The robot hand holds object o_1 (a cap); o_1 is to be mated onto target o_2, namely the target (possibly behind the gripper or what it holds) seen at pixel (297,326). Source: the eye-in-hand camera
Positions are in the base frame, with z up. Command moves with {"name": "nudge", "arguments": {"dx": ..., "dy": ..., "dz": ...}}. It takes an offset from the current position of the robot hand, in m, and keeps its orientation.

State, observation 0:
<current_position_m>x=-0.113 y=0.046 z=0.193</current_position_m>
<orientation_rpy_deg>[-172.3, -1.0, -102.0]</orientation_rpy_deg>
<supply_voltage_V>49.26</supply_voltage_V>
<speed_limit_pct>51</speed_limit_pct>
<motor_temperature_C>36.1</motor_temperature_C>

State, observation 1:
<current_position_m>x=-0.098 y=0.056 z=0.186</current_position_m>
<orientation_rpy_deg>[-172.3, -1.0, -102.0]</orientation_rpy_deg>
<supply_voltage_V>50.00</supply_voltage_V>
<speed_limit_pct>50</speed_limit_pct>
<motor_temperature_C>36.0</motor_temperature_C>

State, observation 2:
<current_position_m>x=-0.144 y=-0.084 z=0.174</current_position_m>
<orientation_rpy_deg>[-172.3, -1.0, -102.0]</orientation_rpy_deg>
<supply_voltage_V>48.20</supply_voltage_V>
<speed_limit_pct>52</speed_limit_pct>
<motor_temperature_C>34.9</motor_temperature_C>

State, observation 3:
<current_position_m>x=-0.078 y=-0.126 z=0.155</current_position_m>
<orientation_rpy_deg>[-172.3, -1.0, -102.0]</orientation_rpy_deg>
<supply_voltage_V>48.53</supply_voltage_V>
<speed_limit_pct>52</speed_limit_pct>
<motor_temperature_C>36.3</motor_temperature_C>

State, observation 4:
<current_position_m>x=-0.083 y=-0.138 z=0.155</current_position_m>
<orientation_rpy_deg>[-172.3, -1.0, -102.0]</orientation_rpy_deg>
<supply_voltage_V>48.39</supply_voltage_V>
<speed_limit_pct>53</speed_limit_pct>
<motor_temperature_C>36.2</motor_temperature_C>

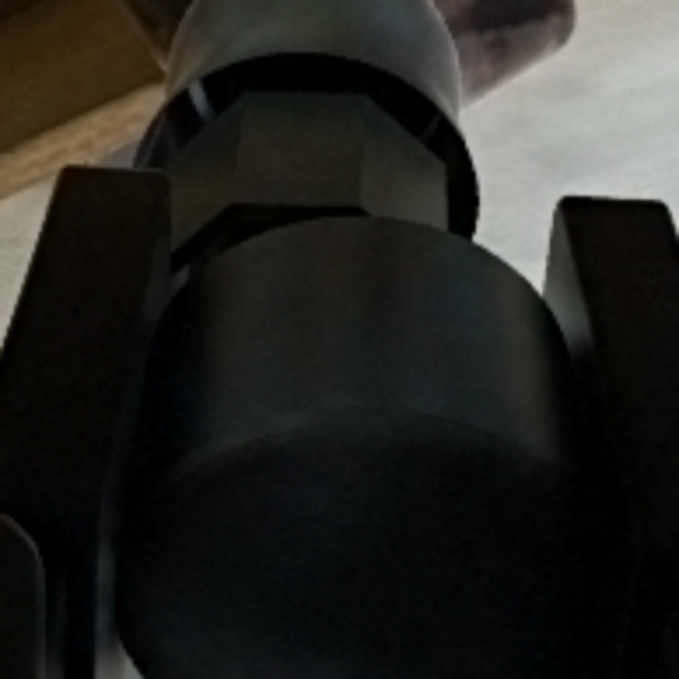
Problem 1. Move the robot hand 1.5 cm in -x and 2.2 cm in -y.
{"name": "nudge", "arguments": {"dx": -0.015, "dy": -0.022, "dz": 0.000}}
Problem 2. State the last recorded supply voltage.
48.39 V
